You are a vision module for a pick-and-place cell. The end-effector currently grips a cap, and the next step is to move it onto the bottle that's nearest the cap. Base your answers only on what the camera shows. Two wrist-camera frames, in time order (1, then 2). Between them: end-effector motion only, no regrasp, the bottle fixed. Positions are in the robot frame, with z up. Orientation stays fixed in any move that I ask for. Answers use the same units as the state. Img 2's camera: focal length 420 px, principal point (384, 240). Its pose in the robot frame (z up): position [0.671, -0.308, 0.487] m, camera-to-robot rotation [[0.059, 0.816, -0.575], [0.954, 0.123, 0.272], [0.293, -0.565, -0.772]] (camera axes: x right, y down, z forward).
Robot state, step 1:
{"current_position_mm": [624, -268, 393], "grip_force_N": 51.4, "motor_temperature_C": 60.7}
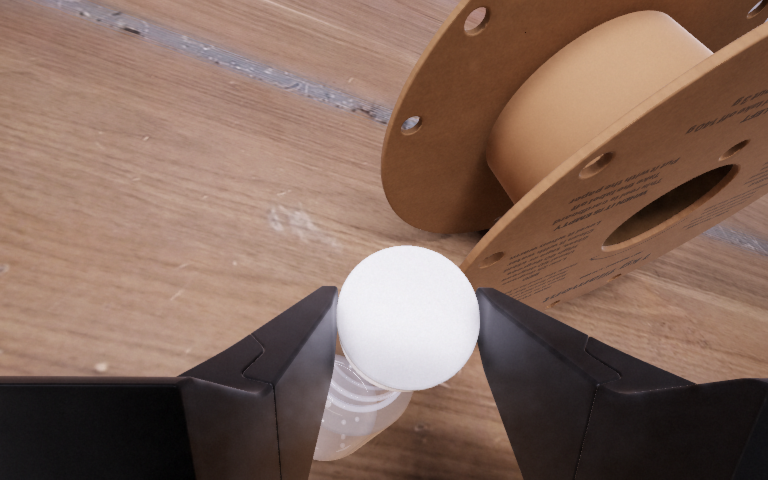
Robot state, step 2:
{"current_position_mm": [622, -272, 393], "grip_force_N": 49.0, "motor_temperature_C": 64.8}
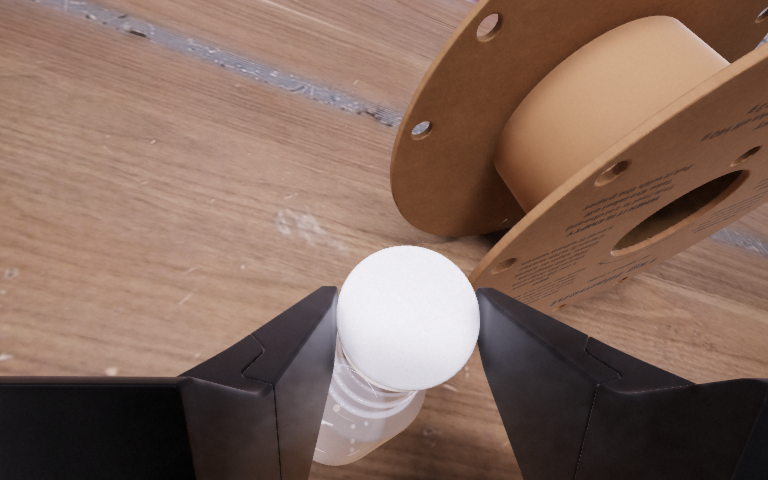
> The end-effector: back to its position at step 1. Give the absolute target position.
[624, -268, 393]
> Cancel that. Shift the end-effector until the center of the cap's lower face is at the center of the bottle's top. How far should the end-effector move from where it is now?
[3, -2, -9]
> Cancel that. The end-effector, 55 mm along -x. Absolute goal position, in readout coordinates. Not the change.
[567, -272, 393]
